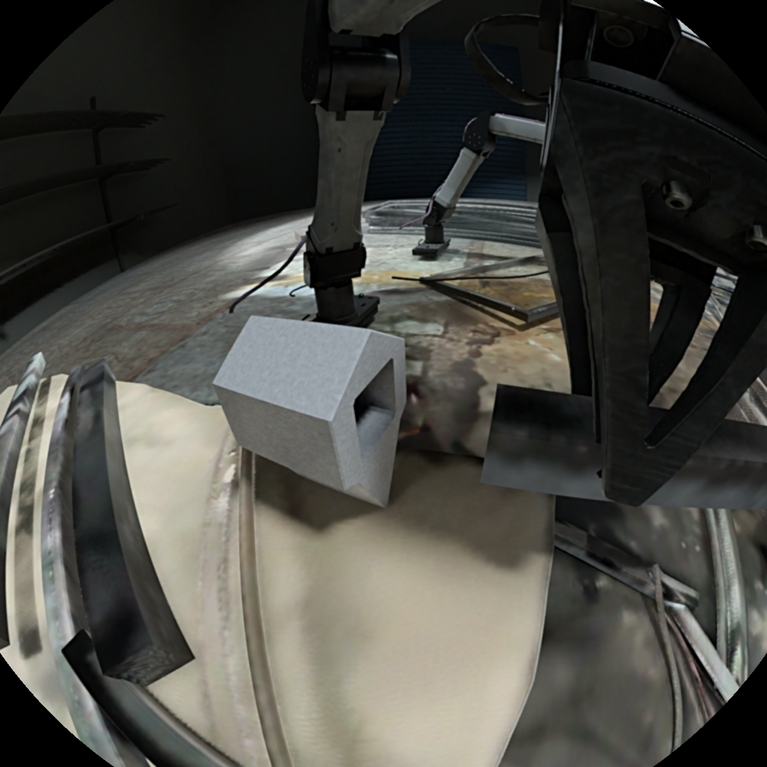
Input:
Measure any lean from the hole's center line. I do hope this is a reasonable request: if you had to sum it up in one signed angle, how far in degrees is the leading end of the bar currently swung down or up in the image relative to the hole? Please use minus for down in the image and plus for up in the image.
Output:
-4°
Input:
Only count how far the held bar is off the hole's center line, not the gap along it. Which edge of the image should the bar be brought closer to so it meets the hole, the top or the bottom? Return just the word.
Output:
bottom
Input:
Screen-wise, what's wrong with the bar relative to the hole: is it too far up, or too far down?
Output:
It's too far up on the screen.
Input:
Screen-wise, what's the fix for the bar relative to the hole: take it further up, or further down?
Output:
Take it further down on the screen.
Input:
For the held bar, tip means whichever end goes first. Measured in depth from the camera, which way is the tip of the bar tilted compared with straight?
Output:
Toward the camera
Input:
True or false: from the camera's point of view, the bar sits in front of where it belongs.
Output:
False
